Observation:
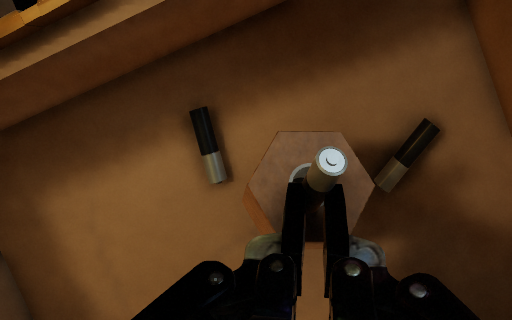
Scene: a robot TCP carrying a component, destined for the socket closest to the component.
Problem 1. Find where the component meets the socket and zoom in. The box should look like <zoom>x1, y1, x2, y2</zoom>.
<zoom>230, 130, 370, 270</zoom>
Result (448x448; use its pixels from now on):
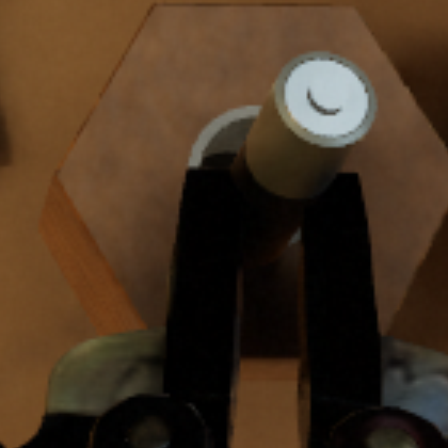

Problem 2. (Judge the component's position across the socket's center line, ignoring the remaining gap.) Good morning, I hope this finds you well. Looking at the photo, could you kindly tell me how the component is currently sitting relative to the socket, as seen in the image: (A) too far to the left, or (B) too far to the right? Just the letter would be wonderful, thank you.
A

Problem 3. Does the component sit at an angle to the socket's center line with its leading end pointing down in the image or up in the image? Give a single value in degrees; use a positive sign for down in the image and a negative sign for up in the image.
+9

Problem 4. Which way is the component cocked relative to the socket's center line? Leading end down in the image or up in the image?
down

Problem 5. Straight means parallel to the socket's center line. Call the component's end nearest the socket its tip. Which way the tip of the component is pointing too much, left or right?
It points too much to the left.

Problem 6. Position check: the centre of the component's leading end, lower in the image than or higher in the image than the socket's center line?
lower

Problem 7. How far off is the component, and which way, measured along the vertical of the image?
7.0 mm toward the bottom

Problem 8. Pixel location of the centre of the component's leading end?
(246, 229)

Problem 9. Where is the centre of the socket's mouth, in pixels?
(261, 176)

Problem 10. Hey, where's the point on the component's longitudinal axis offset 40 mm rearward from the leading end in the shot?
(321, 108)

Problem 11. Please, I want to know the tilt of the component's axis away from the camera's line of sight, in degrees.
21°

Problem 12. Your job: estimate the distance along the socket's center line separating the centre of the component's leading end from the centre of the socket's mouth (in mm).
0.7 mm

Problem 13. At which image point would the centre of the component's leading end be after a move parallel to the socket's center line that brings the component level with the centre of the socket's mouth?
(245, 230)

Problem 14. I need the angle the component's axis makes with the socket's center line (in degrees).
9°
